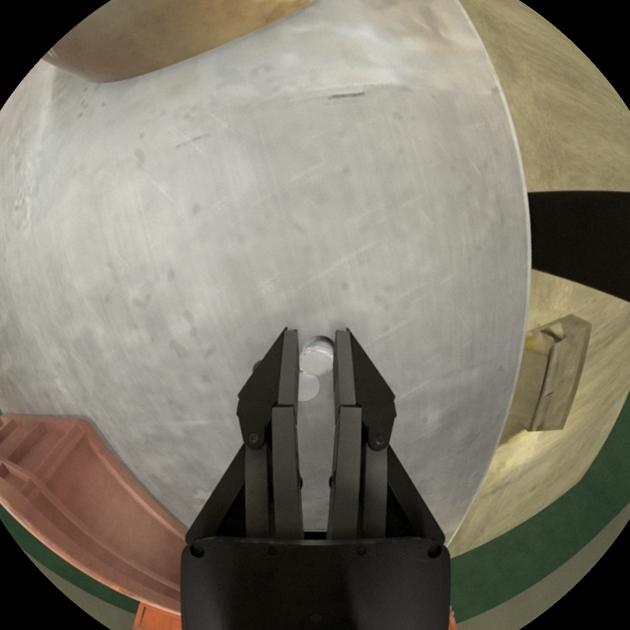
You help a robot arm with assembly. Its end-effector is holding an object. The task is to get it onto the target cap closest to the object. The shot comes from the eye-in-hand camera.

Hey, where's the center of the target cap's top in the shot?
(319, 353)
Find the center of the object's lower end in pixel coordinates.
(316, 360)
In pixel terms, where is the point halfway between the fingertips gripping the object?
(316, 348)
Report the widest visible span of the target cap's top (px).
35 px
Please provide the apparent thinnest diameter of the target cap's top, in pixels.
31 px
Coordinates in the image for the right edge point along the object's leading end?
(334, 358)
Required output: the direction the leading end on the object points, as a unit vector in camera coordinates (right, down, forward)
[-0.04, -0.51, 0.86]
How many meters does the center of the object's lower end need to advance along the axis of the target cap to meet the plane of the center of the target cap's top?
0.0042 m
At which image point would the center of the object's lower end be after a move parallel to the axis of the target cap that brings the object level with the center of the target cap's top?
(316, 356)
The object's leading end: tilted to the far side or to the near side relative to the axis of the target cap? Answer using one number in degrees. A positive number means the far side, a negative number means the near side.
-12
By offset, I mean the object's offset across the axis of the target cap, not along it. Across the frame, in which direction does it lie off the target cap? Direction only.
left
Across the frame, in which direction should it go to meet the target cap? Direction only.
right
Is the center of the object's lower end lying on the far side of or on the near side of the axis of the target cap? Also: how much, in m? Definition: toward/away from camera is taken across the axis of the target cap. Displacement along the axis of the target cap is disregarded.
far side, 0.0017 m
